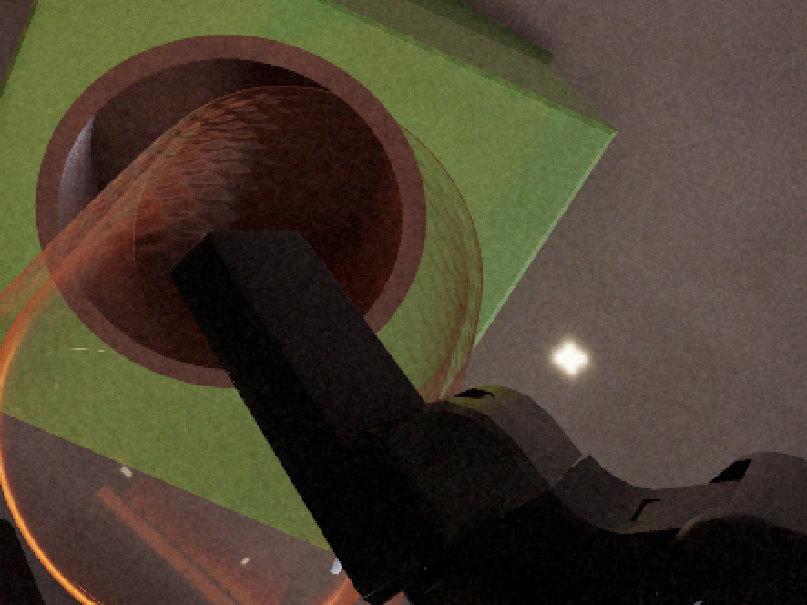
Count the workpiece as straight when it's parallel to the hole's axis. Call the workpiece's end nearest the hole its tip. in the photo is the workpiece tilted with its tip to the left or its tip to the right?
right
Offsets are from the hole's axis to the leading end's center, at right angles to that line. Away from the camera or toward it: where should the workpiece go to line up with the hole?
Toward it
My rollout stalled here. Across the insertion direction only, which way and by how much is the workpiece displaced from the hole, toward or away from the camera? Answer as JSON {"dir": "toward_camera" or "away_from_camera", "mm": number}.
{"dir": "away_from_camera", "mm": 2.6}
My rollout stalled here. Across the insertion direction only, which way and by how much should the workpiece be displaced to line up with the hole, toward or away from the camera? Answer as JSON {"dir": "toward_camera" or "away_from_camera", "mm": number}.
{"dir": "toward_camera", "mm": 2.6}
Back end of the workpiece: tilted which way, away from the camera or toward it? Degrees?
Toward the camera, 7°
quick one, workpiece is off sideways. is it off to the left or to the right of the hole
to the right
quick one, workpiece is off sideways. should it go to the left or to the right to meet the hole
to the left
